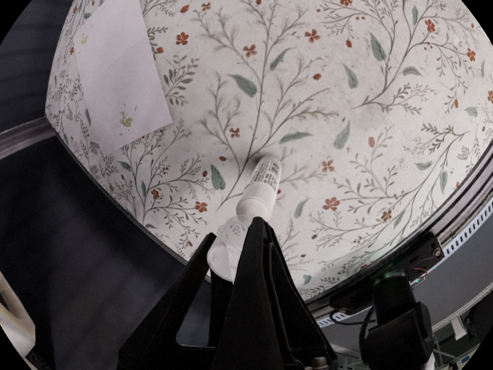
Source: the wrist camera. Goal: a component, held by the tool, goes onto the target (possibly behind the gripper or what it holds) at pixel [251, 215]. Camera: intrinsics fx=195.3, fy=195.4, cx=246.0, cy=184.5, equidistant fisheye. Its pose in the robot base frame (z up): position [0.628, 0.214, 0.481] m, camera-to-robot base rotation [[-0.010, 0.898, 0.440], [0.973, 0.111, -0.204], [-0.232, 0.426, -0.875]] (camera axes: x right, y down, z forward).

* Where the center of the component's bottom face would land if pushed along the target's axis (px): (252, 215)
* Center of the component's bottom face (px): (245, 234)
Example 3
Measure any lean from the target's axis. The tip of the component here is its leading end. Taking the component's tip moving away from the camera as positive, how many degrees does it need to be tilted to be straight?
-3°
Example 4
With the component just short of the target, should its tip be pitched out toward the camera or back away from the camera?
Out toward the camera
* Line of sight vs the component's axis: 39°
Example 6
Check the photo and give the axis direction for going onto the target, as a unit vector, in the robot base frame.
[0.00, 0.00, -1.00]
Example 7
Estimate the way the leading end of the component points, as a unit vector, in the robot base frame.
[0.06, 0.01, -1.00]
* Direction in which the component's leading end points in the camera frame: [0.24, -0.37, 0.90]
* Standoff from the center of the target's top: 19.1 mm
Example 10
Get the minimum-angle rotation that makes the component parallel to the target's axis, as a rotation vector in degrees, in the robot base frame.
[-1, 3, 0]
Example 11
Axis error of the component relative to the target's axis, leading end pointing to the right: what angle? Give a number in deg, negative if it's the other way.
+2
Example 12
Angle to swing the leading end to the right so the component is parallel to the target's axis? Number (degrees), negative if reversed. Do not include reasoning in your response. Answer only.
-2
